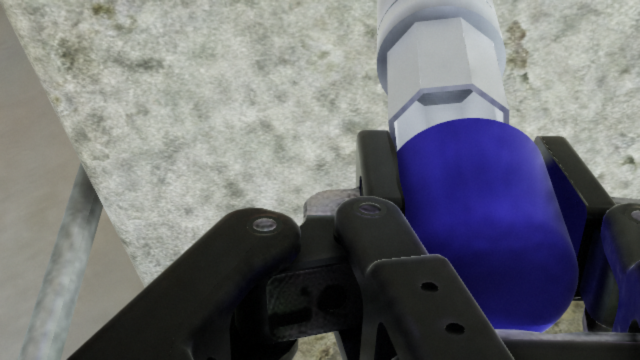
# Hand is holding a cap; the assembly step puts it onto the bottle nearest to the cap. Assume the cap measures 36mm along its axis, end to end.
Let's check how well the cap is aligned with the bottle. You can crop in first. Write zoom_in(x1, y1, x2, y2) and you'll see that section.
zoom_in(290, 10, 640, 360)
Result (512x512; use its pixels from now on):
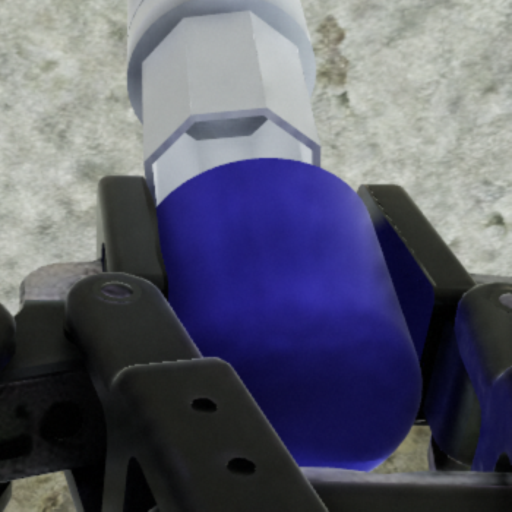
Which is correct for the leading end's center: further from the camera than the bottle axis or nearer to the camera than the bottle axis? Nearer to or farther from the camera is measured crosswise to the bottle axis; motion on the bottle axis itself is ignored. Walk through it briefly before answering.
Leading end at (254, 253), bottle at (232, 184)
Gap along the axis ≈ 15.4 mm
Pushed straight on, it lands at (245, 194)
Its miss has a component of 12.0 px further from the camera
Scale that way ≈ 4.84 px/mm
Offset = 12.0 / 4.84 = 2.5 mm
Final answer: further
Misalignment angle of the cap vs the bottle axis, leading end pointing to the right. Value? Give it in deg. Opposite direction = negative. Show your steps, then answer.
Leading end at (254, 253)
30 mm back along its center line: (284, 399)
If it were straight, that would be at (275, 399)
The difference has a component of 9.2 px to the right
At about 7.69 px/mm, that's 9.2 / 7.69 = 1.2 mm
Its tail end leans asin(1.2 / 30) = 2° that way, so its leading end points to the left
Final answer: -2
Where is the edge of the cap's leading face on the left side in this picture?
(138, 272)
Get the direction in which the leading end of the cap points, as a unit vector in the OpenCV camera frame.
[0.02, -0.64, 0.77]
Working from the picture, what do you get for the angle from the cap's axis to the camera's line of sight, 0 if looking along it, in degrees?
41°
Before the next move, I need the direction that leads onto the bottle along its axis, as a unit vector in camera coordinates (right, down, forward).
[0.06, -0.64, 0.77]
